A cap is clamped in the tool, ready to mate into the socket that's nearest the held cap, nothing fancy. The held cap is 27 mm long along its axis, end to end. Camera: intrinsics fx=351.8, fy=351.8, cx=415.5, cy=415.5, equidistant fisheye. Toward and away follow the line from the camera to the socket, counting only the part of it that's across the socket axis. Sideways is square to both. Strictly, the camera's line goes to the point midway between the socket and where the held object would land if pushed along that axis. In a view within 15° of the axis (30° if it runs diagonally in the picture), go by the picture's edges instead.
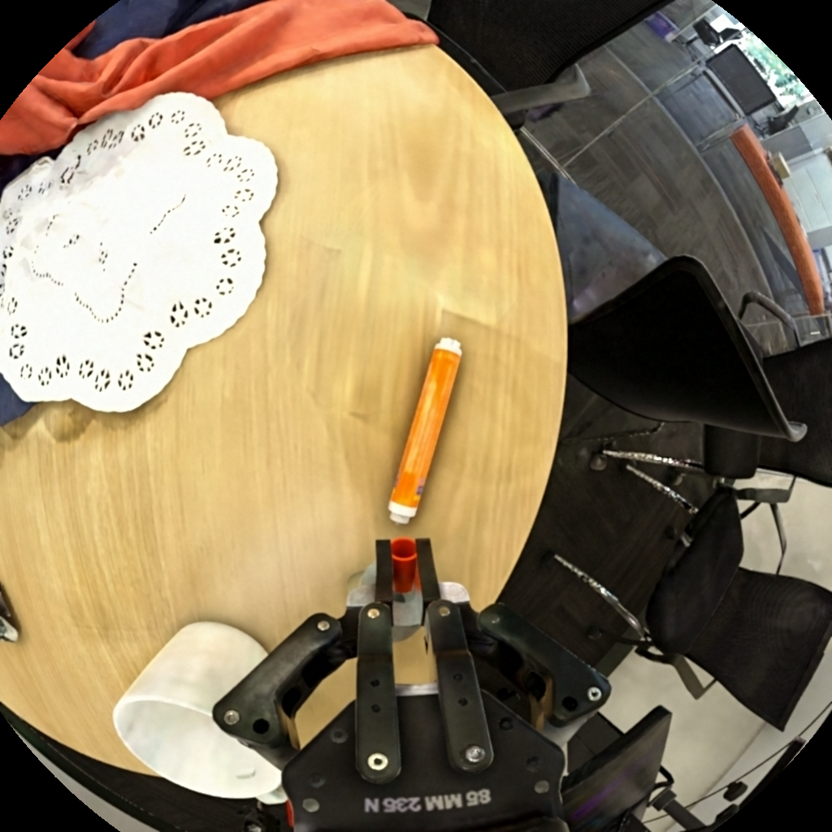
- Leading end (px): [403, 585]
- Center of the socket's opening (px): [401, 589]
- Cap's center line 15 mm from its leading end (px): [403, 566]
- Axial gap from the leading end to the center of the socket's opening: 3.2 mm
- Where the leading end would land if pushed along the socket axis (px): [401, 588]
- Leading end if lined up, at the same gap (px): [402, 586]
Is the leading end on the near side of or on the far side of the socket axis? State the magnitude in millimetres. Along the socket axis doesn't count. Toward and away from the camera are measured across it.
Far side, 0.5 mm
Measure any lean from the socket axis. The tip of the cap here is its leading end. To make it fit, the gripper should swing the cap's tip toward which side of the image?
Left
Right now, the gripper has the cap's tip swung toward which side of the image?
Right
